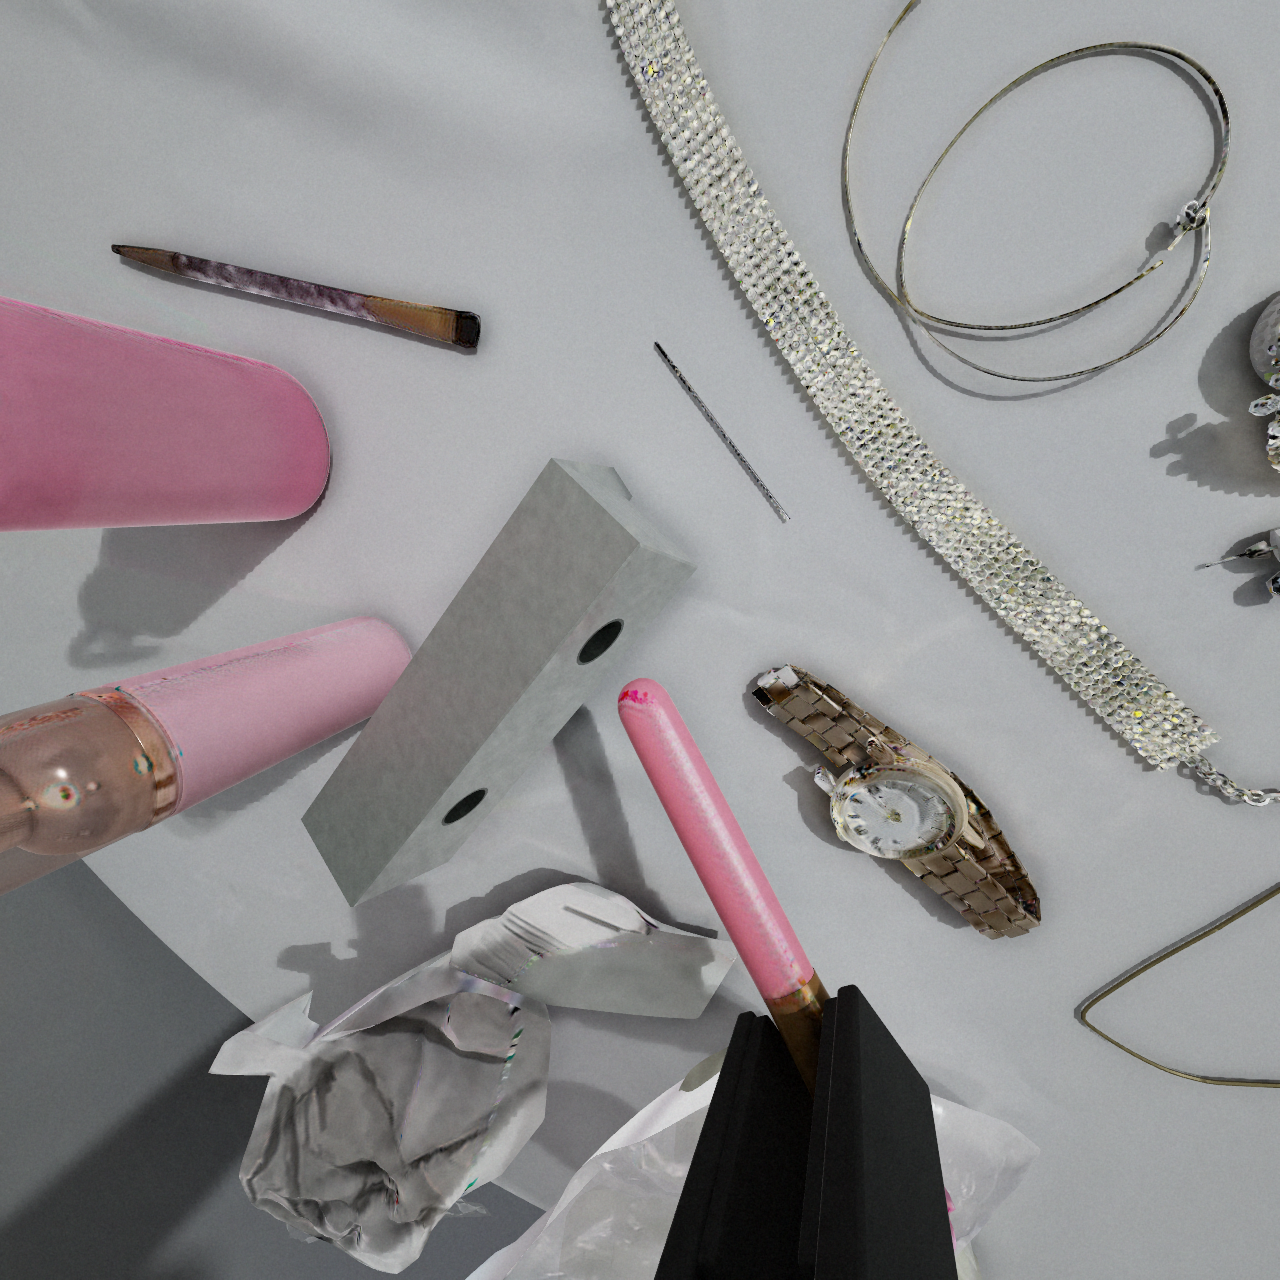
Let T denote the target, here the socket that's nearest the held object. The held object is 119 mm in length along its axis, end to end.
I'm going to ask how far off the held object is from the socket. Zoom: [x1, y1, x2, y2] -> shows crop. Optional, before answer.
[460, 540, 820, 900]
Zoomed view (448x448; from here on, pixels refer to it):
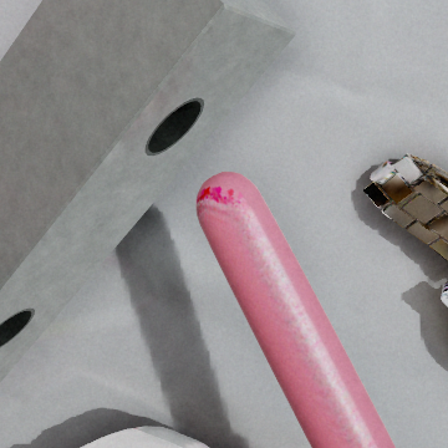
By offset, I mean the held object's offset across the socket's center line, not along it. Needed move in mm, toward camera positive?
-1.7 mm
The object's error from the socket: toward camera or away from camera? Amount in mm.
Toward camera, 1.7 mm.
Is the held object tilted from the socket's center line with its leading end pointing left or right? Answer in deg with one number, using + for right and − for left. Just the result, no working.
14
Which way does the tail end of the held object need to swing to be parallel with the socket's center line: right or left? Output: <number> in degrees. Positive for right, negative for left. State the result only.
14
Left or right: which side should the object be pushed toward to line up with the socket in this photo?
right
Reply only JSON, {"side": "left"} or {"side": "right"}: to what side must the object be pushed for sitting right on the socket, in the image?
{"side": "right"}
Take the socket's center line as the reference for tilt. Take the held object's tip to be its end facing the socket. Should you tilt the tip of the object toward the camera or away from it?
away
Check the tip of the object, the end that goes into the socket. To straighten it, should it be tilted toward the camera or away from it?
Away from it
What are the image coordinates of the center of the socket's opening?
[175, 127]
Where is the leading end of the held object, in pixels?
[212, 175]
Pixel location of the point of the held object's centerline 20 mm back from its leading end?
[263, 271]
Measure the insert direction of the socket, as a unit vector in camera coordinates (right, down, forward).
[-0.65, -0.69, 0.32]
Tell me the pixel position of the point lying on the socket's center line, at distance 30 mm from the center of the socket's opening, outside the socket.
[278, 240]
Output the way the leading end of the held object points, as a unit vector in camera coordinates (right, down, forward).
[-0.47, -0.85, 0.24]
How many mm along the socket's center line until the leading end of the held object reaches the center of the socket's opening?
13.1 mm
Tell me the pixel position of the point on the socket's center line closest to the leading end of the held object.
[218, 174]
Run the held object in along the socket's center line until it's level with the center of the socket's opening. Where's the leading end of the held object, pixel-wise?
[169, 128]
